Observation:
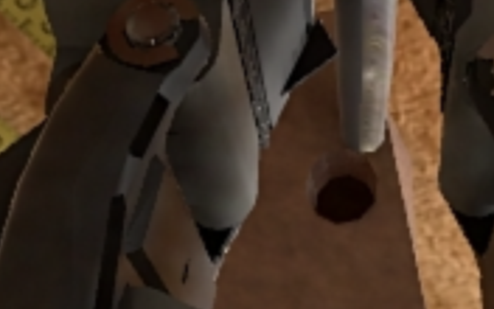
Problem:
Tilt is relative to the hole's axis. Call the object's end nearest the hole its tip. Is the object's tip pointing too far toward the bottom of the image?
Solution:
Yes
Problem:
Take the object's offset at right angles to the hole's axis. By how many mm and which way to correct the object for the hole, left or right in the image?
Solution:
4.8 mm left
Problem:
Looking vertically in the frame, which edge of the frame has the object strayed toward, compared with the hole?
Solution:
The top edge
